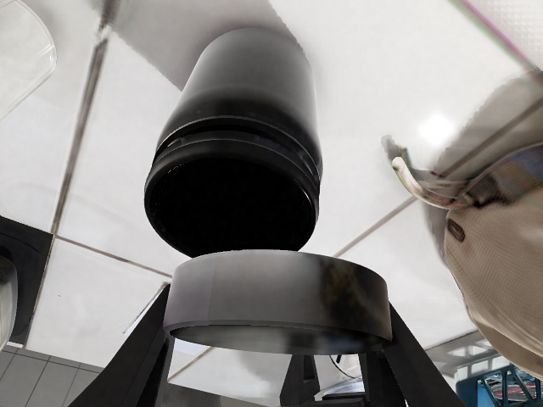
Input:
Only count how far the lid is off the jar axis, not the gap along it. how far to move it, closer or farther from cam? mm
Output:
closer, 7.5 mm

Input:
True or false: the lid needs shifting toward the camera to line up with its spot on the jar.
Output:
True

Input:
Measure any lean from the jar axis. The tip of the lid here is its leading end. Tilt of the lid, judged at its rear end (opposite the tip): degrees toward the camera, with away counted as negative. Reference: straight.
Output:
-15.9°

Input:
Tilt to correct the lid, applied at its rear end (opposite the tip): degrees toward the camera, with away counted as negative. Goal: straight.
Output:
15.9°

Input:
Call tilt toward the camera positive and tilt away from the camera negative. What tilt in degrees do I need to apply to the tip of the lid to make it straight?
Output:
-15.9°

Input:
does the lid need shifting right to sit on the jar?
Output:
no
